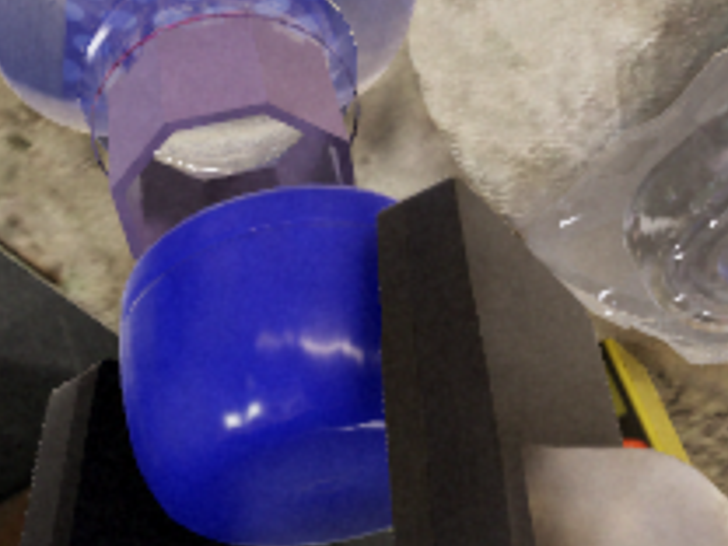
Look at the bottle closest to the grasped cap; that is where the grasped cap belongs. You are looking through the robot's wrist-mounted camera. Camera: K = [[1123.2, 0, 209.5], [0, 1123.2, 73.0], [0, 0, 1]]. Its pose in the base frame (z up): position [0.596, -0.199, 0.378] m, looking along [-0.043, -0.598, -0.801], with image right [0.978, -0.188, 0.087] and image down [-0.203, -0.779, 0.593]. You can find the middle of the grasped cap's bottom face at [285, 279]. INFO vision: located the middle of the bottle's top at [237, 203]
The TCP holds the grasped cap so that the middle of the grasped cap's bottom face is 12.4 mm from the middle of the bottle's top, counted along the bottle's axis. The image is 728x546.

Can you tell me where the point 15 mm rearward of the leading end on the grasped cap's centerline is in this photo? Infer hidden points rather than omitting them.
[314, 428]
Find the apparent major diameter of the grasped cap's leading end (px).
331
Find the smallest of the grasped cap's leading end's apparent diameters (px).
177
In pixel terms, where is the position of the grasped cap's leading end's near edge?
[270, 181]
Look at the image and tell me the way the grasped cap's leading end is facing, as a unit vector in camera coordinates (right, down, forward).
[-0.12, -0.73, 0.68]
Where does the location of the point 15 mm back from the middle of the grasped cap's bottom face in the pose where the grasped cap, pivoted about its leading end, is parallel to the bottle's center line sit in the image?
[310, 411]
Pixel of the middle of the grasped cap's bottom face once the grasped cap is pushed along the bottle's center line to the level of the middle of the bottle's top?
[268, 190]
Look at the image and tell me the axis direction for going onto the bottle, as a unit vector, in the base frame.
[0.00, 0.00, -1.00]
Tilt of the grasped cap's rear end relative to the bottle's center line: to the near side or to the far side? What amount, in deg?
10.5 deg to the far side
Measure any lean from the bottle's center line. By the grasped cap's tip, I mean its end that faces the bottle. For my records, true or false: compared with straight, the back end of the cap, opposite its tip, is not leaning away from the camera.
False
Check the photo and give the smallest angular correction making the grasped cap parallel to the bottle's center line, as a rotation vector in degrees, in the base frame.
[-11, 0, 0]
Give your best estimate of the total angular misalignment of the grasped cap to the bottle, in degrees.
10.5
